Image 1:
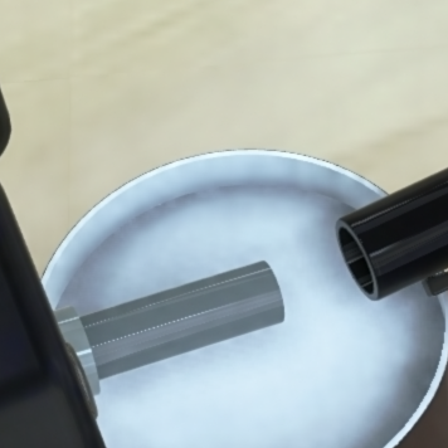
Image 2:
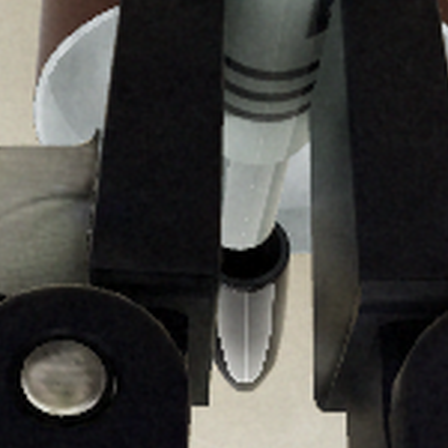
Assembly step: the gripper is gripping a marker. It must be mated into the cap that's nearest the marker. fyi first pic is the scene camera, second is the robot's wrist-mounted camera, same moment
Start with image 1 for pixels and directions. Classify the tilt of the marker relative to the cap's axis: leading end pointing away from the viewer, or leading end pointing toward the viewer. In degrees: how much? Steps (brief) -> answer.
Leading end at (271, 291)
20 mm back along its center line: (133, 335)
If it were straight, that would be at (139, 353)
The difference has a component of 1.0 px toward the viewer
At about 0.72 px/mm, that's 1.0 / 0.72 = 1.4 mm
Its back end leans asin(1.4 / 20) = 4° that way, so its leading end points away from the viewer
So: Away, 4 degrees
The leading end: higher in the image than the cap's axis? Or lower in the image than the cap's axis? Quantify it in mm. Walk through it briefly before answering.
Leading end at (271, 291), cap at (356, 260)
Gap along the axis ≈ 13.4 mm
Pushed straight in, it lands at (358, 251)
Its miss has a component of 7.6 px toward the top of the picture
Scale that way ≈ 7.21 px/mm
Offset = 7.6 / 7.21 = 1.1 mm
So: Higher, 1.1 mm
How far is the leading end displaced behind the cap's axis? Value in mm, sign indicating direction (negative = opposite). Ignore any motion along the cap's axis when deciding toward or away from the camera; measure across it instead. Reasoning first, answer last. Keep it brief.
Image 1: leading end at (271, 291), cap at (356, 260)
Image 2: leading end at (238, 217), cap at (244, 247)
Let g be the gap along the axis, d the offset away from image 1's camera, and s the offset downward in image 1
s ≈ -1.1 mm
In image 1 it looks 12.2 mm out along the axis: 0.97 g + 0.25 d = 12.2
In image 2 it looks 3.9 mm out along the axis: 0.49 g + 0.74 d + 0.46 s = 3.9
Solving: g = 13.3 mm, d = -2.9 mm
So: -2.9
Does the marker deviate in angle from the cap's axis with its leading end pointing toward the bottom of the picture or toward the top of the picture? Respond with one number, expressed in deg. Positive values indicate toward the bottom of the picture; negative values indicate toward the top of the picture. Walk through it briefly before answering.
Leading end at (271, 291)
20 mm back along its center line: (133, 335)
If it were straight, that would be at (139, 353)
The difference has a component of 19.2 px toward the top of the picture
At about 7.5 px/mm, that's 19.2 / 7.5 = 2.6 mm
Its back end leans asin(2.6 / 20) = 7° that way, so its leading end points toward the bottom of the picture
So: +7
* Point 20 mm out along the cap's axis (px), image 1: (228, 320)
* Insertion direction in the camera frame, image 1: [0.89, -0.42, 0.17]
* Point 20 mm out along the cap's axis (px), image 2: (244, 167)
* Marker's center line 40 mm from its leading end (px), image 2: (267, 36)
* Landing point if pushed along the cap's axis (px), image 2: (239, 266)
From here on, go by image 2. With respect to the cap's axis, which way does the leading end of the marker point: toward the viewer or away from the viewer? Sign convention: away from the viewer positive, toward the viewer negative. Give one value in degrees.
+7
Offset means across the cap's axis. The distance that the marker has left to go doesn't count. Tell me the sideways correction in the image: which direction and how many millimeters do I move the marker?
Right, 0.7 mm
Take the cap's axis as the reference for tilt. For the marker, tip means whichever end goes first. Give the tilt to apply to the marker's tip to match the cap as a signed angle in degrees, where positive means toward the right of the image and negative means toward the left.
+4°
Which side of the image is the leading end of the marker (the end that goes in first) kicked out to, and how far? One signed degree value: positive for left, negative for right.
4°
